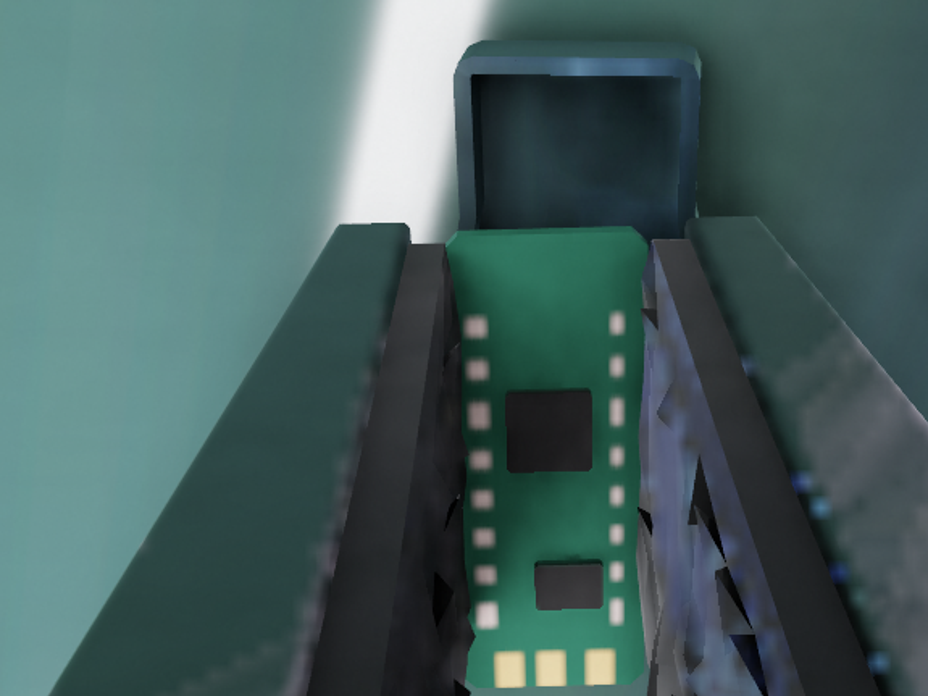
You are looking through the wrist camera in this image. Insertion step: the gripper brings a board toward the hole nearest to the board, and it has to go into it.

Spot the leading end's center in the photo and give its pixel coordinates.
[549, 466]
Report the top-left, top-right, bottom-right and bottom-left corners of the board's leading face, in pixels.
[442, 230], [646, 225], [641, 672], [464, 677]
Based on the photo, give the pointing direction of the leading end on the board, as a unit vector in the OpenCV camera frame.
[-0.01, -0.38, 0.93]
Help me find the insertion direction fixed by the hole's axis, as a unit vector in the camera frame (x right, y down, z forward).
[0.13, -0.47, 0.87]
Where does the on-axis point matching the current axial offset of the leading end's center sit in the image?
[549, 415]
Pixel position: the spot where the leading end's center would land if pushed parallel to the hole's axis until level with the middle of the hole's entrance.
[575, 350]
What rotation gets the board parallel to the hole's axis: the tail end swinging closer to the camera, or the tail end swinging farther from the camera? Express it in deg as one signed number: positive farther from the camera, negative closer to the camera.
8
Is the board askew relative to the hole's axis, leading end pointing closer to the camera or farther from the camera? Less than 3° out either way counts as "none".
farther
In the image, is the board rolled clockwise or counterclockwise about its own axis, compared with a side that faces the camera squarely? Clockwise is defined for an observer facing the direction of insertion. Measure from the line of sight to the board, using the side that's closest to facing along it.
clockwise
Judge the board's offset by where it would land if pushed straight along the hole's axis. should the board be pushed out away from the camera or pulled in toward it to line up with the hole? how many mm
pulled in toward the camera, 3.4 mm
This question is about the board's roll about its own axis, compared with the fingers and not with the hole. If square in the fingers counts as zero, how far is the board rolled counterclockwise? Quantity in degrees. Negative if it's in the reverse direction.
0
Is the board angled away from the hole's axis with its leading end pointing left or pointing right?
left
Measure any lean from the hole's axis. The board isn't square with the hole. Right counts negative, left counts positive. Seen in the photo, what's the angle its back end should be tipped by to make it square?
7°
